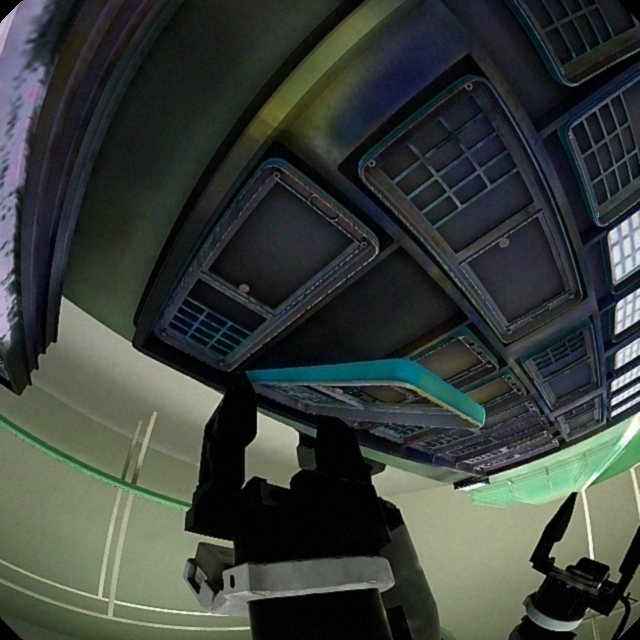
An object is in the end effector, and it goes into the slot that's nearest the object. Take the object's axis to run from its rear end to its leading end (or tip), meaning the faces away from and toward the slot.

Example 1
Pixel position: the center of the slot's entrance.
[336, 354]
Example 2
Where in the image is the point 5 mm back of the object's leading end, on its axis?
[331, 399]
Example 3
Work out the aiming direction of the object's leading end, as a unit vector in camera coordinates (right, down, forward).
[0.30, -0.87, 0.40]
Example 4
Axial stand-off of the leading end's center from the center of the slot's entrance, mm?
27.5 mm
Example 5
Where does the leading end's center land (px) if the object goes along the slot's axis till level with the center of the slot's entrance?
[336, 342]
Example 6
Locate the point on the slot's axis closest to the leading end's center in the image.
[334, 399]
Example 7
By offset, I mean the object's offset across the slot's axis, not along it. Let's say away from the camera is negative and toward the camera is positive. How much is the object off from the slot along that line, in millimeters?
+10.8 mm
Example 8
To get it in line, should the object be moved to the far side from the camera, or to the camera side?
To the far side from the camera, 10.8 mm.
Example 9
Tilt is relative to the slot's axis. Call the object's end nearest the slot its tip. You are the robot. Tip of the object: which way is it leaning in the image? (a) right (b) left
a
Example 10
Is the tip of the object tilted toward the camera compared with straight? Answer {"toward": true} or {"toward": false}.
{"toward": true}
